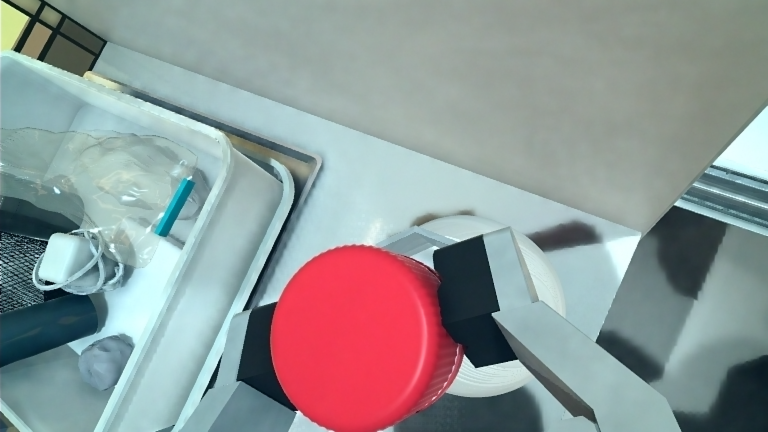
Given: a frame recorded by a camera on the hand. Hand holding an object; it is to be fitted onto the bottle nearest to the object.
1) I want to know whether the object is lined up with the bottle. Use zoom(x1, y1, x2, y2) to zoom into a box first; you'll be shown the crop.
zoom(210, 142, 500, 432)
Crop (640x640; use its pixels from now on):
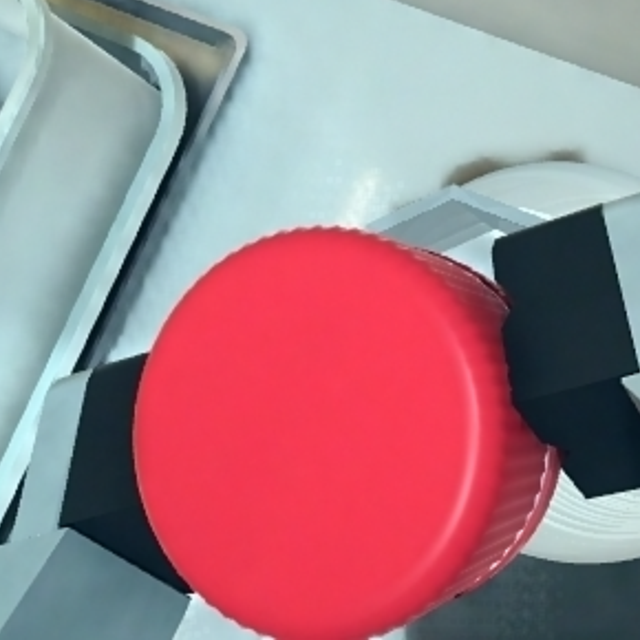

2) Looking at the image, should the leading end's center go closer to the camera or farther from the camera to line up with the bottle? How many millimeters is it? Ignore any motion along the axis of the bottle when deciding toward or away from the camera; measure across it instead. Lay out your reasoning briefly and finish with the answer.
Leading end at (395, 420), bottle at (451, 315)
Gap along the axis ≈ 3.9 mm
Pushed straight on, it lands at (409, 420)
Its miss has a component of 26.7 px farther from the camera
Scale that way ≈ 9.84 px/mm
Offset = 26.7 / 9.84 = 2.7 mm
Answer: Closer, 2.7 mm

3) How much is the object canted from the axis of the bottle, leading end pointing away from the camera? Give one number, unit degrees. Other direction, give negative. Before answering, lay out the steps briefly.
Leading end at (395, 420)
20 mm back along its center line: (306, 426)
If it were straight, that would be at (307, 420)
The difference has a component of 0.6 px closer to the camera
At about 12.25 px/mm, that's 0.6 / 12.25 = 0.0 mm
Its rear end leans asin(0.0 / 20) = 0° that way
Answer: 0

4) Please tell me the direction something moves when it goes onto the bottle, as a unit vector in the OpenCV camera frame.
[0.34, 0.23, 0.91]

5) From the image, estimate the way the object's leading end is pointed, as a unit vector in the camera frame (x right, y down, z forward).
[0.34, 0.21, 0.91]
